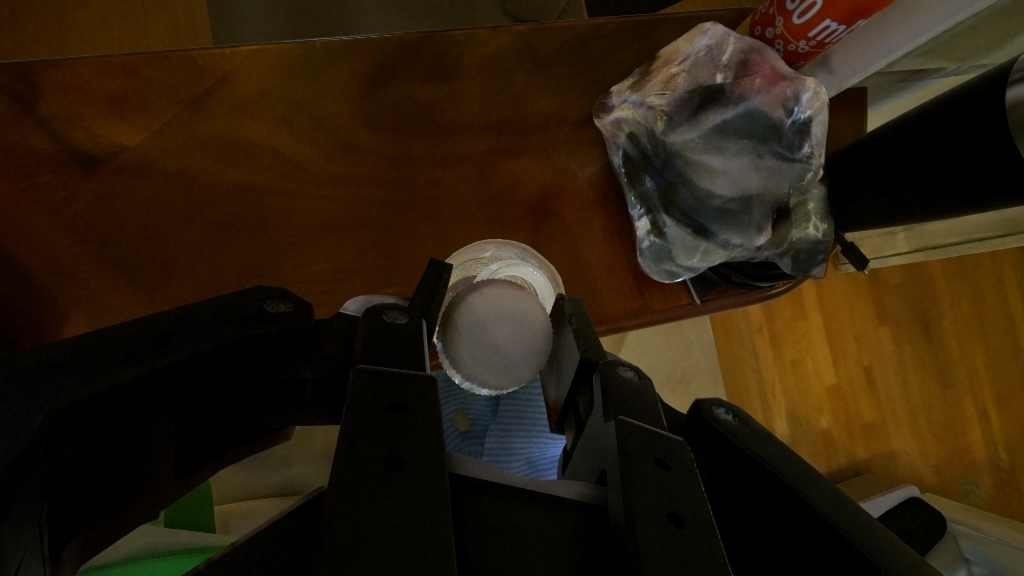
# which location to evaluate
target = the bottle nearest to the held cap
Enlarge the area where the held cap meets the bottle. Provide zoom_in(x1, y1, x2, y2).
zoom_in(390, 190, 630, 430)
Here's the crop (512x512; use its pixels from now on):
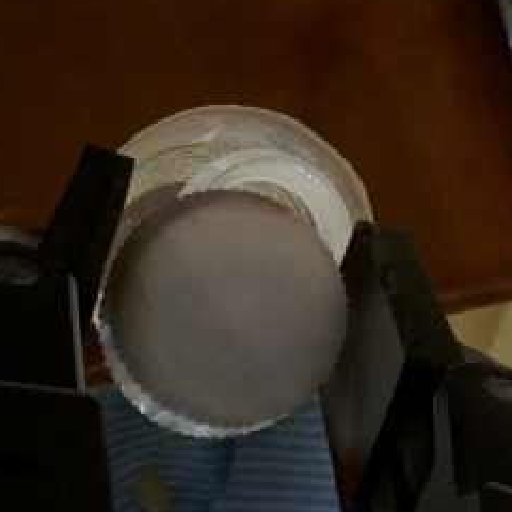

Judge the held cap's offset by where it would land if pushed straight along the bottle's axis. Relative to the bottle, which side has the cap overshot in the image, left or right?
Left

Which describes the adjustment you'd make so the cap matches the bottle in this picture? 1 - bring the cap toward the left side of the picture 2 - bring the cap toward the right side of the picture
2

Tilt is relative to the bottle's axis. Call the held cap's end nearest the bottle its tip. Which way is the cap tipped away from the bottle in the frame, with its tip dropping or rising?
dropping

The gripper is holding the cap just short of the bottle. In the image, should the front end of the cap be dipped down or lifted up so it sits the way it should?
up

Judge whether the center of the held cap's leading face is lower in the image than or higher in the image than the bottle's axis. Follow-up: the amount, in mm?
13.1 mm lower

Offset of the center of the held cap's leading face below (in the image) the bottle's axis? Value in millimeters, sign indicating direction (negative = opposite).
+13.1

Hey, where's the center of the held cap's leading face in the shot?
(212, 323)

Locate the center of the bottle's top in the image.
(275, 236)

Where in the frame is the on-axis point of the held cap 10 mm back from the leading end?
(224, 310)

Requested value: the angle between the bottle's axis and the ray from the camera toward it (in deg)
11

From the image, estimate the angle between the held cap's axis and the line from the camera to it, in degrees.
13

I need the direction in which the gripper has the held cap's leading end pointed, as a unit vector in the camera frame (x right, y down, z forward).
[-0.19, 0.28, 0.94]

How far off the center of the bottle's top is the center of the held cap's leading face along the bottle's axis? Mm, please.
Unclear when looking along the axis: about 5 to 20 mm. A side view would settle it.

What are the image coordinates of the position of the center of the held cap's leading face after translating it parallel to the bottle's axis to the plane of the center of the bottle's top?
(199, 321)
